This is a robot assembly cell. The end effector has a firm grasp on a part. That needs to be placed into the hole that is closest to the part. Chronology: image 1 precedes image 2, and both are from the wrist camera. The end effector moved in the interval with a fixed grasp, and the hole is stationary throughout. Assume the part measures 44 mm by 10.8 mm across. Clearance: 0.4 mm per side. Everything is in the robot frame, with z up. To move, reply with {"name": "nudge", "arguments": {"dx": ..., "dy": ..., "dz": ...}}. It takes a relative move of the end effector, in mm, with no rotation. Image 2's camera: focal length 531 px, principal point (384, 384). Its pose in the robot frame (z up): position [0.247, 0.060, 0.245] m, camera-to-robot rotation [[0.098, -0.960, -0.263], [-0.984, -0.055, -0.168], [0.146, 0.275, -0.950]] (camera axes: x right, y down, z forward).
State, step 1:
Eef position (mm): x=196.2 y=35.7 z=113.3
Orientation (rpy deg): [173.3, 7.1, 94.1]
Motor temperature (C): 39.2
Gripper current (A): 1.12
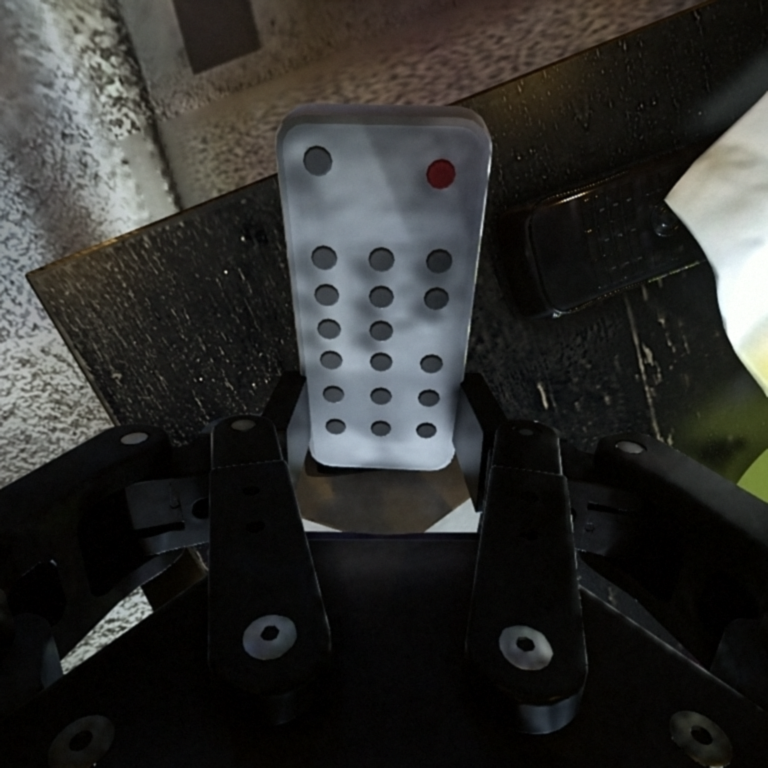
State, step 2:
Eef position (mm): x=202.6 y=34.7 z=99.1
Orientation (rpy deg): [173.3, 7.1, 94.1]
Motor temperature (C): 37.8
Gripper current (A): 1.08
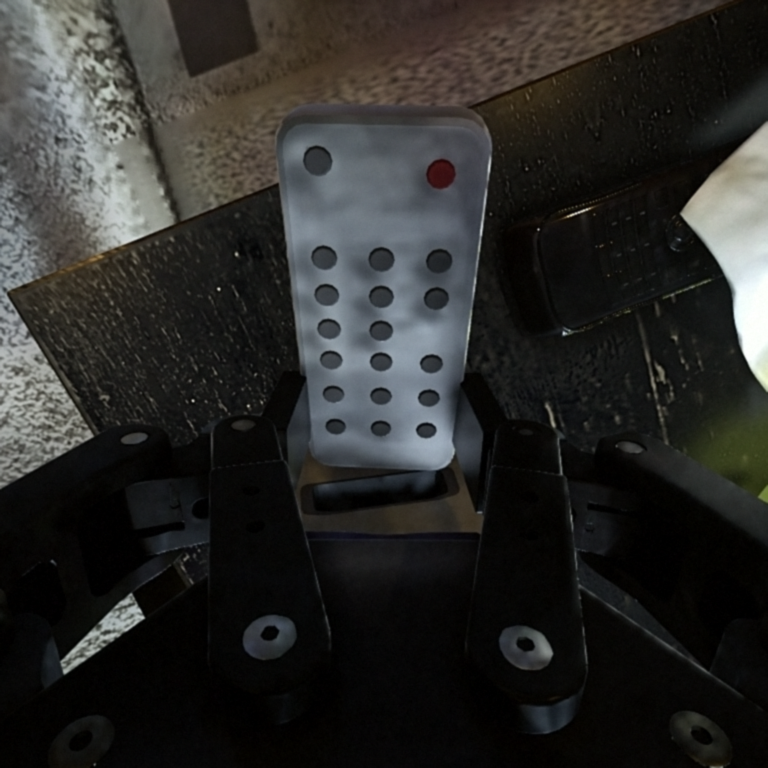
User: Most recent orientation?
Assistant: [173.3, 7.1, 94.1]
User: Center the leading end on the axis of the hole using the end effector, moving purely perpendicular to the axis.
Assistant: {"name": "nudge", "arguments": {"dx": -0.3, "dy": 0.5, "dz": 0.4}}
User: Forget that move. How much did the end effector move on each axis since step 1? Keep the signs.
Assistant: x=6.4 y=-1.0 z=-14.2
